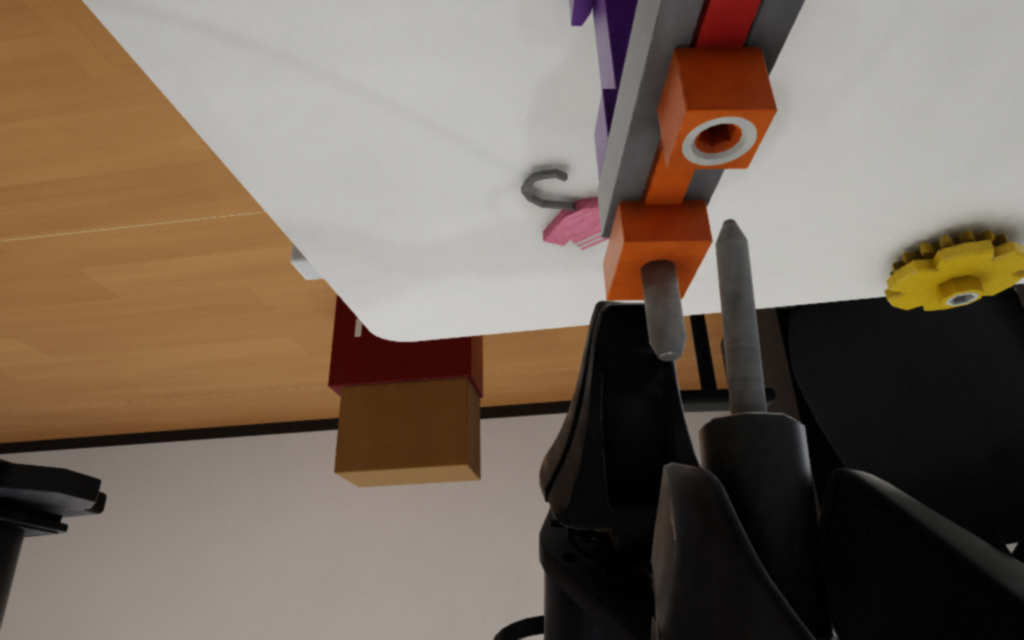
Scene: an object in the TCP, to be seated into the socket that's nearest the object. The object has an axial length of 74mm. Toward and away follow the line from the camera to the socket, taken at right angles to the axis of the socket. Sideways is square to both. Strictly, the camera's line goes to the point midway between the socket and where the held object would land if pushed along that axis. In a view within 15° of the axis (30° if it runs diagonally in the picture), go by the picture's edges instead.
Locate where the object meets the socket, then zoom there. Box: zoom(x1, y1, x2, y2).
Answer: zoom(570, 50, 890, 370)
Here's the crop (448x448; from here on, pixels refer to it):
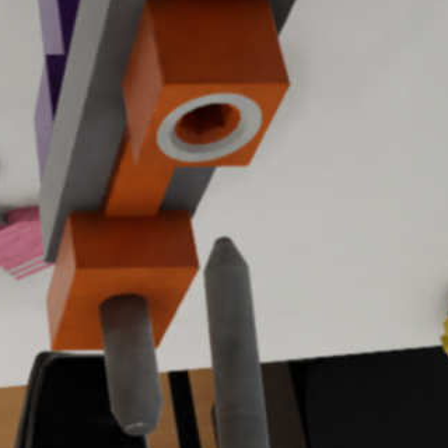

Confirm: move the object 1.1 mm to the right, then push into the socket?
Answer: No. Swing the object's tail end 4.6 degrees to the right and 2.0 degrees nearer to the camera, pivoting on its leading end. Then make that move, and push it straight in.
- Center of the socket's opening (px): (208, 129)
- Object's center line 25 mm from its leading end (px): (240, 407)
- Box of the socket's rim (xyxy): [173, 105, 244, 151]
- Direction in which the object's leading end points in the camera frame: [0.03, -0.93, 0.38]
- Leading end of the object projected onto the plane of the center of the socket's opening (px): (201, 132)
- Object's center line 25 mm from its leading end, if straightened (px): (255, 402)
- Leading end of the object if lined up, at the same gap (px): (230, 236)
